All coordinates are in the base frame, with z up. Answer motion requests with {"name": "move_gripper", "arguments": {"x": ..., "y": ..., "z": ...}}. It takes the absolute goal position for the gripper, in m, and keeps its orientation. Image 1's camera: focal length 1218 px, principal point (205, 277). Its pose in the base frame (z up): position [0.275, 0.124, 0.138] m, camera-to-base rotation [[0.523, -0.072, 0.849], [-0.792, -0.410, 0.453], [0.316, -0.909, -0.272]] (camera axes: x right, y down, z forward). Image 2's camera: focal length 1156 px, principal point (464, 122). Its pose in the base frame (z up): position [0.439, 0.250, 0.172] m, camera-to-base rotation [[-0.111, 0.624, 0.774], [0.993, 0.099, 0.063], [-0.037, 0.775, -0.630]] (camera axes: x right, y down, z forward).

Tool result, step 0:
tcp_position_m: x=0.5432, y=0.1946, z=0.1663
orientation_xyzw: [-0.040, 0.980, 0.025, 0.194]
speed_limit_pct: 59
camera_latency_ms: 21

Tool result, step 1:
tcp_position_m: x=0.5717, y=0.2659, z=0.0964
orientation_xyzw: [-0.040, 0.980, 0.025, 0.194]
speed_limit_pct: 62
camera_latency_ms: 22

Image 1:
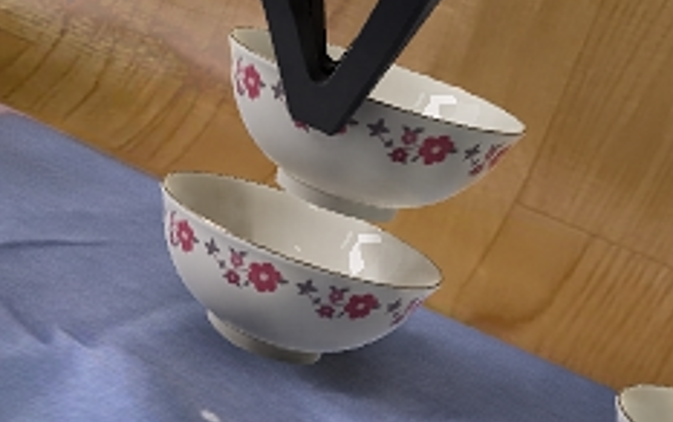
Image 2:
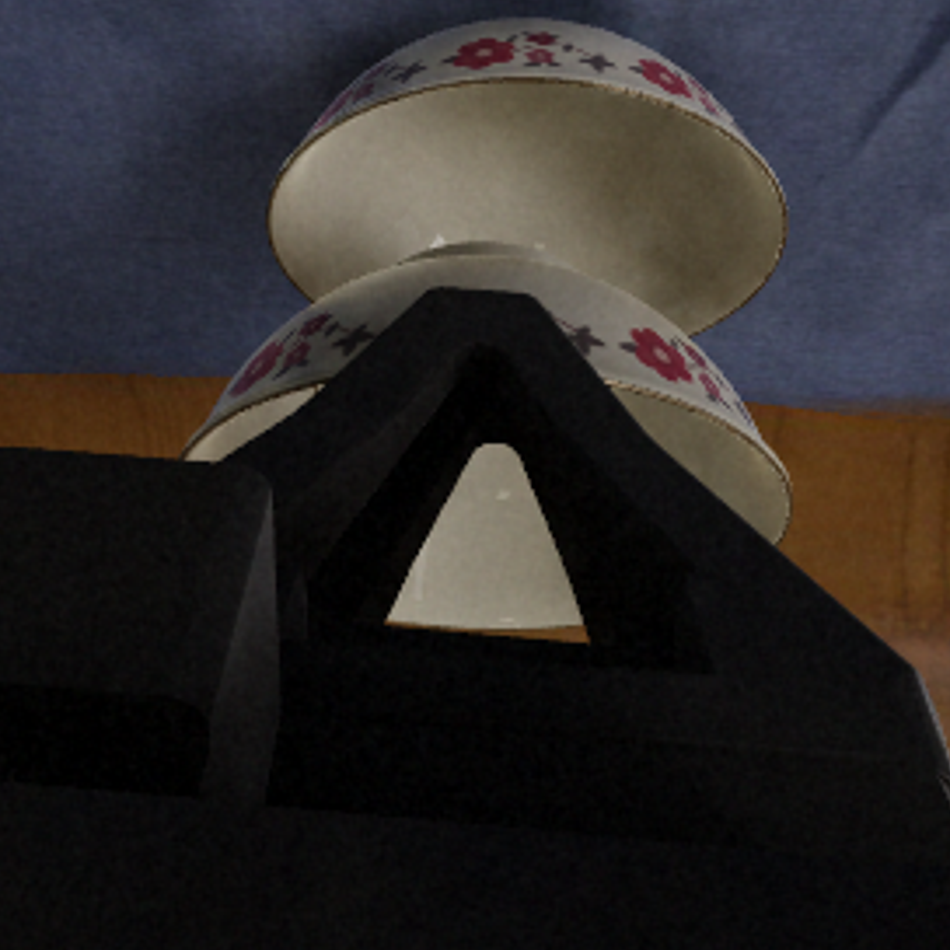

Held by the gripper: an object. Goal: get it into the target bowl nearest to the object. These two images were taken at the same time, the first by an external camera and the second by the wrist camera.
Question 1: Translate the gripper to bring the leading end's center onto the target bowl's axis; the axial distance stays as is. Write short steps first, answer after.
Now at x=0.5717, y=0.2659, z=0.0964
Move by x=-0.0011, y=0.0064, z=0.0000
x: 0.5717 - 0.0011 = 0.5706
y: 0.2659 + 0.0064 = 0.2723
z: 0.0964 + 0.0000 = 0.0964
So: {"name": "move_gripper", "arguments": {"x": 0.5706, "y": 0.2723, "z": 0.0964}}
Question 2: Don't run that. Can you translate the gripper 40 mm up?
{"name": "move_gripper", "arguments": {"x": 0.5717, "y": 0.2659, "z": 0.1364}}
